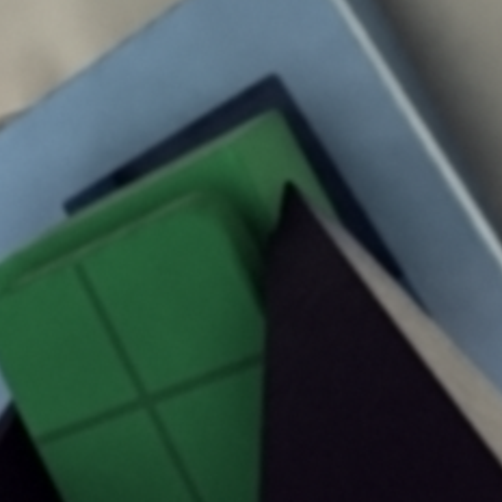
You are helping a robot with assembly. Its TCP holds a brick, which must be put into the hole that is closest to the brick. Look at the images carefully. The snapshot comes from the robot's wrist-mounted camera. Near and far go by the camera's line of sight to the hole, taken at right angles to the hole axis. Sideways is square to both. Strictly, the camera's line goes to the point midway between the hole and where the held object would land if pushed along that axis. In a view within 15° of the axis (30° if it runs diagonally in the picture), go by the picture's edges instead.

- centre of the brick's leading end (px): (228, 277)
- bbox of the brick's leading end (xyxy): [73, 106, 410, 431]
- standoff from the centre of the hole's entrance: 1.6 mm
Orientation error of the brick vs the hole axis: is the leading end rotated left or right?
right
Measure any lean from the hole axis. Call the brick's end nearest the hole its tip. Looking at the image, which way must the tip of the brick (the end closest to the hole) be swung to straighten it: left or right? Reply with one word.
left
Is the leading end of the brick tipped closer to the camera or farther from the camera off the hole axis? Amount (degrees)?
farther, 1°
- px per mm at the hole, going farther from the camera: 7.2
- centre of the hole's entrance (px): (233, 259)
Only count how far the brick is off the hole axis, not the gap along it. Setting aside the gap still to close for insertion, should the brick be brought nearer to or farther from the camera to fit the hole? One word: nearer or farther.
nearer
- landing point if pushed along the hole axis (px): (231, 271)
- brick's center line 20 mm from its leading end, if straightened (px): (174, 384)
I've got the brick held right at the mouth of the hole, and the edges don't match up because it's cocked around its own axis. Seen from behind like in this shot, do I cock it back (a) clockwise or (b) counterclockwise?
b
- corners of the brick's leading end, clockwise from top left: (73, 213), (277, 106), (410, 352), (184, 431)
